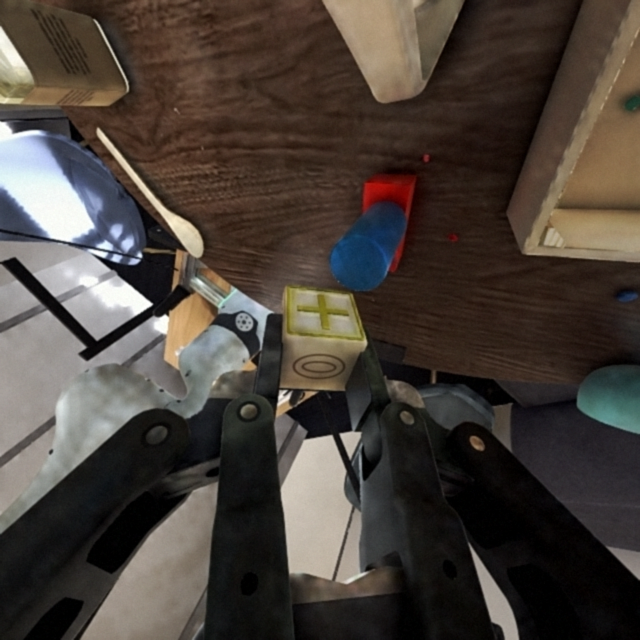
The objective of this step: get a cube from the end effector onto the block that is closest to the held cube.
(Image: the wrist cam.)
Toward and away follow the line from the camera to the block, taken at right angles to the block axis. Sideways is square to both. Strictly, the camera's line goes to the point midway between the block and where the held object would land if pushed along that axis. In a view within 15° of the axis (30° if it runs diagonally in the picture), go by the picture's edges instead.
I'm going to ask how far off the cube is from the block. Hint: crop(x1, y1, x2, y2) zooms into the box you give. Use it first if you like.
crop(250, 200, 450, 400)
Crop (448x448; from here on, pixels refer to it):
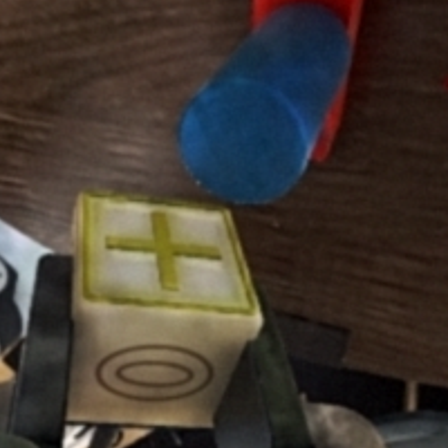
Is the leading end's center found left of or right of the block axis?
left
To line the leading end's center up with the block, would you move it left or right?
right
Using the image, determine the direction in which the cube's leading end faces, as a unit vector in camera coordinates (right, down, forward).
[-0.07, -0.65, 0.76]
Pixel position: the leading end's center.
[141, 257]
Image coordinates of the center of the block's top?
[238, 148]
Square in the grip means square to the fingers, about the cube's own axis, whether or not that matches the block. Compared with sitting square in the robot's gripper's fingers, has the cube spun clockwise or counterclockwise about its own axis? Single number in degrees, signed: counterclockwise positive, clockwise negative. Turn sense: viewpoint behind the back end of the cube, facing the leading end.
0
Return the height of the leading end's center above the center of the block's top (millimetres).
28.6 mm
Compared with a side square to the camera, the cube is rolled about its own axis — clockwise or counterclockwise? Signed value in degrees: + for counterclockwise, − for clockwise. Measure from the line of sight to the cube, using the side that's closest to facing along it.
-14
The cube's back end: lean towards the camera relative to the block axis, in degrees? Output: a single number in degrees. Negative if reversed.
13
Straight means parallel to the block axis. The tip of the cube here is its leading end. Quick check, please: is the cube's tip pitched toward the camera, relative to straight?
No
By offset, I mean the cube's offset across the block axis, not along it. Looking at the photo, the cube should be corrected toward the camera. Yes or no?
Yes
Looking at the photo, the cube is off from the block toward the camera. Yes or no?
No
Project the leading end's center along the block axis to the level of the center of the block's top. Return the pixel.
[190, 187]
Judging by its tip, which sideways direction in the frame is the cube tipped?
Left
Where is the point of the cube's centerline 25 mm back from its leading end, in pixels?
[148, 349]
